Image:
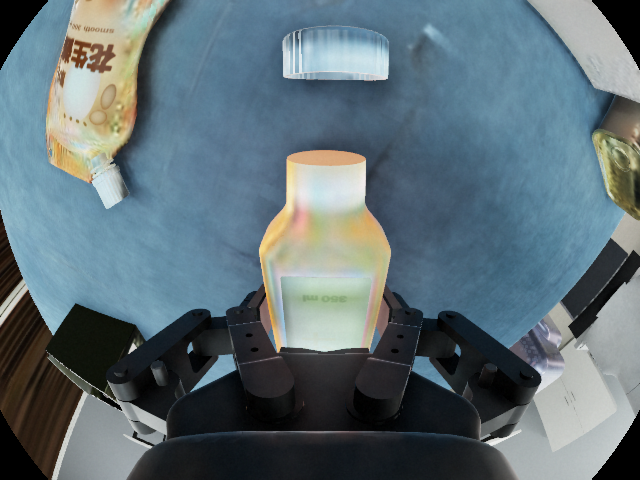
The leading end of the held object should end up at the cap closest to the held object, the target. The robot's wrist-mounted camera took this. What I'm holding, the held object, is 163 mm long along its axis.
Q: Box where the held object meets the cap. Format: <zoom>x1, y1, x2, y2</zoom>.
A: <zoom>130, 60, 470, 400</zoom>
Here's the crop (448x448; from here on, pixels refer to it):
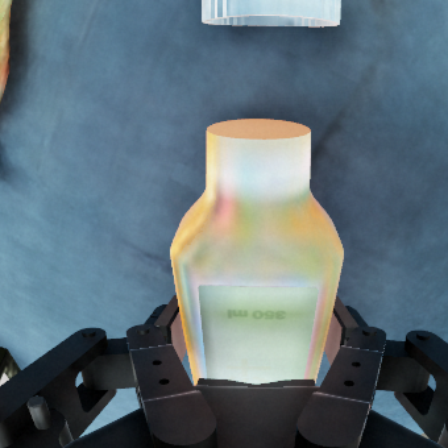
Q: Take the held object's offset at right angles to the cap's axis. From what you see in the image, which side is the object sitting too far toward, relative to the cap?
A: The left
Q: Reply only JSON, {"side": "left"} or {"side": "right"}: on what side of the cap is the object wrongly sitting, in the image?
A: {"side": "left"}
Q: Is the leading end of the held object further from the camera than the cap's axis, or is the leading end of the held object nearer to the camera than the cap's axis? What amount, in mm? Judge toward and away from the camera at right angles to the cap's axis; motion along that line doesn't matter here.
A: Unclear from this view: probably between 10.0 mm nearer and 10.0 mm further. I'd look again from closer, or from another side.
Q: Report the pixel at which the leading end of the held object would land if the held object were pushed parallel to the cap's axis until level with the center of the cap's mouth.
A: (259, 21)
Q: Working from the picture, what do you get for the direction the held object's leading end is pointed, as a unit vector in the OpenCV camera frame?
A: [0.00, -0.86, -0.51]
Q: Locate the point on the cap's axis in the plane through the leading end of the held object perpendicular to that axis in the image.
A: (270, 127)
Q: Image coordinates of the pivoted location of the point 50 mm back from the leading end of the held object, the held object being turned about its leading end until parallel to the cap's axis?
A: (257, 255)
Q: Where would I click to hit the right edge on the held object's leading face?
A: (310, 129)
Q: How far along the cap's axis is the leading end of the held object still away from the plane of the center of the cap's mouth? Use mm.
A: 34.0 mm
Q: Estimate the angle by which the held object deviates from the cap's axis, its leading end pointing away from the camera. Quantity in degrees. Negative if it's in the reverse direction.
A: +2
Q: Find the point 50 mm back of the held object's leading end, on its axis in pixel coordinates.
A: (256, 258)
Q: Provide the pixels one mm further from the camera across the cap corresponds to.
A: 0.3
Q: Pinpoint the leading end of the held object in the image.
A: (258, 127)
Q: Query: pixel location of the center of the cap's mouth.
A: (271, 21)
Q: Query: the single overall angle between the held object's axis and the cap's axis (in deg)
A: 2°
